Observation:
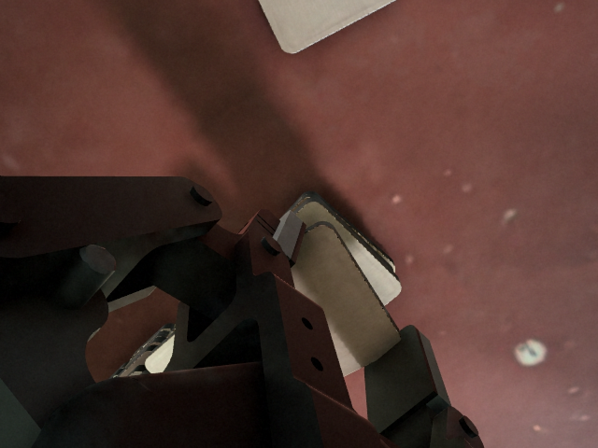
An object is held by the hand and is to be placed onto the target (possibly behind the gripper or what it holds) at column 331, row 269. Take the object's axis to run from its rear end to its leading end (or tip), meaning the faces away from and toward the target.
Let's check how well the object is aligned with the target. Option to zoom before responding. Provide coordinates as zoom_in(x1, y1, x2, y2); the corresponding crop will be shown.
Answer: zoom_in(200, 148, 500, 448)
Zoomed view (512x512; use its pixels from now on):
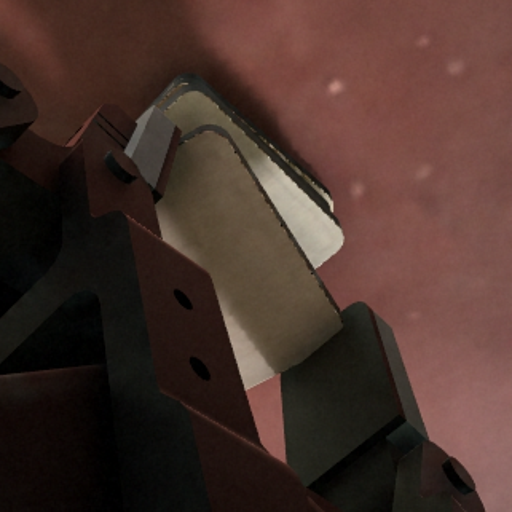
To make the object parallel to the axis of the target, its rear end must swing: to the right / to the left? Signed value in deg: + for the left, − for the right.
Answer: -0.4
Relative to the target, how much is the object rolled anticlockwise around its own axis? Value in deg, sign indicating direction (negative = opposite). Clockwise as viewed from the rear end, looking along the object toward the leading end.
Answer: -12.5
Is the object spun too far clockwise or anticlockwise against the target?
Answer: clockwise
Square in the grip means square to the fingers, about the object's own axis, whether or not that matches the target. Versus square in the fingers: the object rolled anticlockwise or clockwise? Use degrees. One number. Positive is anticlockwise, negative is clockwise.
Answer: -14.2
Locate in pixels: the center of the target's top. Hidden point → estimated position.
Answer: (225, 206)
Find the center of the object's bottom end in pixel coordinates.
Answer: (219, 258)
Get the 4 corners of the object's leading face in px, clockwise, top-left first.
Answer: (86, 191), (217, 115), (349, 324), (220, 388)
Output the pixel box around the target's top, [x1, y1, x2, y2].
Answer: [97, 81, 353, 320]
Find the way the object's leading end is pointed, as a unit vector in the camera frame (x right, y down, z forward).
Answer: [0.09, -0.27, 0.96]
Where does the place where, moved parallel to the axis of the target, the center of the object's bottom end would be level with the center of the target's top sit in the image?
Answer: (222, 209)
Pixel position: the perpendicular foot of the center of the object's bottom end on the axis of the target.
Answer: (222, 254)
